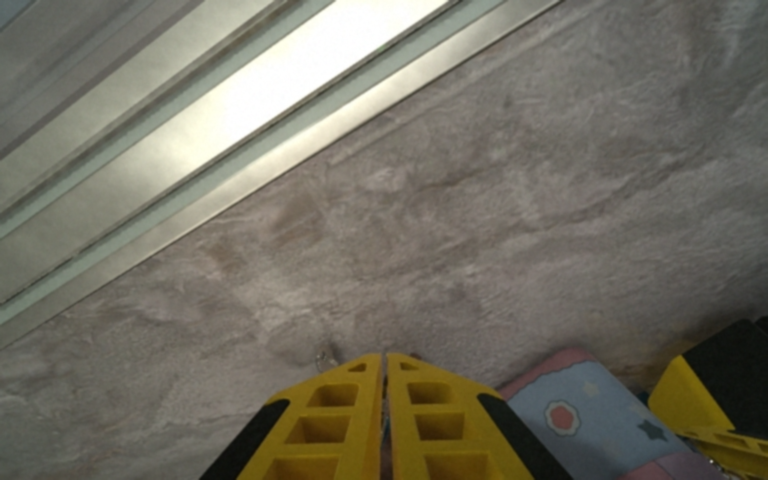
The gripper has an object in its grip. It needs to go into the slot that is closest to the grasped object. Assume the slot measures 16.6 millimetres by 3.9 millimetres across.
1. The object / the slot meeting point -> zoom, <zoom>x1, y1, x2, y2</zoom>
<zoom>300, 330, 450, 480</zoom>
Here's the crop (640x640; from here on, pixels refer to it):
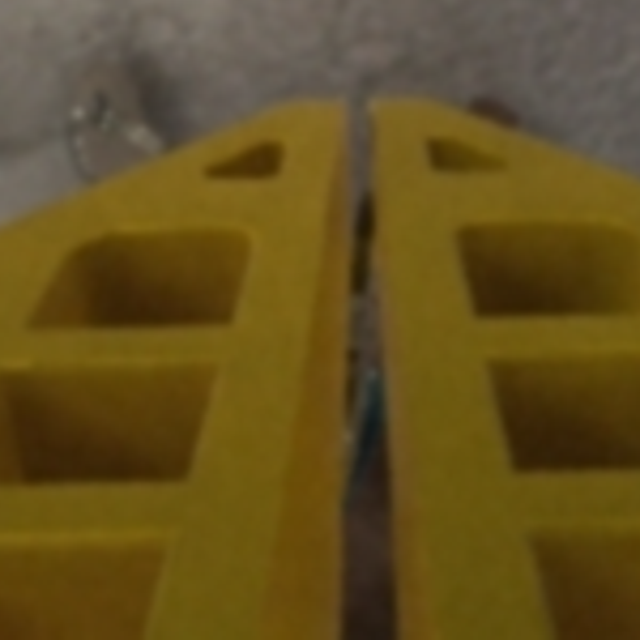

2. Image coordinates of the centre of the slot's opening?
(336, 468)

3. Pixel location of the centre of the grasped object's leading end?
(345, 454)

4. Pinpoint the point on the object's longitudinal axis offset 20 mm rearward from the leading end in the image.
(361, 297)

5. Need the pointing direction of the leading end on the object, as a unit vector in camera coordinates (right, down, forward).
[-0.07, 0.94, 0.33]

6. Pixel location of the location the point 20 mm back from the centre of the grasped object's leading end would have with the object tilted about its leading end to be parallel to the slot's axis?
(363, 301)

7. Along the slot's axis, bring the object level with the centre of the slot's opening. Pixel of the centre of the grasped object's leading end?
(343, 475)

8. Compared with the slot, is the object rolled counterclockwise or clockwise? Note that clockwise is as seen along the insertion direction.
Counterclockwise

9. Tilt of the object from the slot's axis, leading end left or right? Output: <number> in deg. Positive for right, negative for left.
1

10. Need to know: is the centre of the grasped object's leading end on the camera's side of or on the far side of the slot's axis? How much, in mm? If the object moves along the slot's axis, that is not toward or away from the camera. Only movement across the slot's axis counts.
0.5 mm to the camera's side

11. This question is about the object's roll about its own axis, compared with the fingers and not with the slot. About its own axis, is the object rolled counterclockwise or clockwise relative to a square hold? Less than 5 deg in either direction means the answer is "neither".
Clockwise

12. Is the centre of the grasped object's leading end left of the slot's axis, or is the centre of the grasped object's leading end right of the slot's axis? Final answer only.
Right

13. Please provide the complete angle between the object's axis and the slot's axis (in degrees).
1
